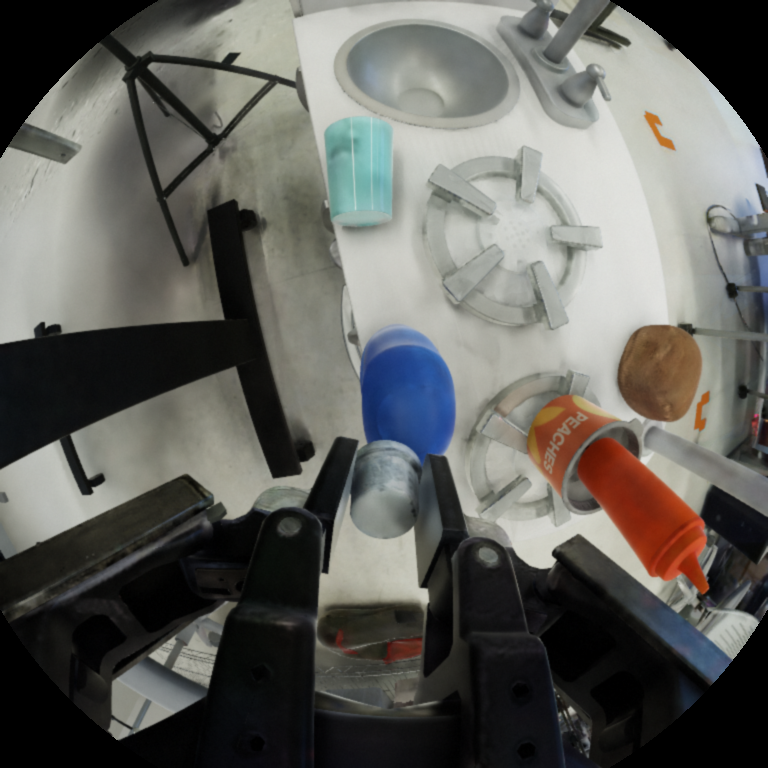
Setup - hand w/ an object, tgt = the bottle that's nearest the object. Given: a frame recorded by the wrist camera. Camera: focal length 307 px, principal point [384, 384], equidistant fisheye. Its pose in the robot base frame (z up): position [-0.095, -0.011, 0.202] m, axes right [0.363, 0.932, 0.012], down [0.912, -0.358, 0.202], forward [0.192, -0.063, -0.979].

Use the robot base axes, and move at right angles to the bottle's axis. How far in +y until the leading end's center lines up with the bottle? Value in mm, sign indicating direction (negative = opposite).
13.4

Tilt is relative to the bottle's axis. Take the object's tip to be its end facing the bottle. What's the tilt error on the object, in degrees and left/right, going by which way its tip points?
2° right

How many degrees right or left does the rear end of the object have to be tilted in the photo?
2° right.

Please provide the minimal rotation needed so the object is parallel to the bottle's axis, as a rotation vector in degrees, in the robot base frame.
[-2, -1, 0]

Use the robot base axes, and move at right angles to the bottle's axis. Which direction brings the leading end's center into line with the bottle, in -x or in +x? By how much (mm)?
-x, 5.4 mm

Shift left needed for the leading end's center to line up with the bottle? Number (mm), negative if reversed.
-11.9

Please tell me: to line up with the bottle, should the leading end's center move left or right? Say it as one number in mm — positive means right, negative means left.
11.9

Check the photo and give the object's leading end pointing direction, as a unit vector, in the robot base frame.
[-0.02, 0.04, -1.00]

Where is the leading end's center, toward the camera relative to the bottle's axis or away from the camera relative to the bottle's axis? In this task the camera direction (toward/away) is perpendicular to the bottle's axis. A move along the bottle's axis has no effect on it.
away

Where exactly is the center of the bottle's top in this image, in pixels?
[413, 435]

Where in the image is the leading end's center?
[385, 472]

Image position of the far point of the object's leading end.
[390, 501]

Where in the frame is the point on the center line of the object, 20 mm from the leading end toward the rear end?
[384, 506]

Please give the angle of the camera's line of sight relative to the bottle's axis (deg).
22°

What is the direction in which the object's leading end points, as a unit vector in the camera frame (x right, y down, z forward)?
[0.02, -0.23, 0.97]

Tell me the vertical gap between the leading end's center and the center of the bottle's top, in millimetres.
9.9 mm

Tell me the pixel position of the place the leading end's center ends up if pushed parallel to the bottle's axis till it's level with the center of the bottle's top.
[384, 460]

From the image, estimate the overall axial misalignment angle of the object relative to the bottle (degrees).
3°
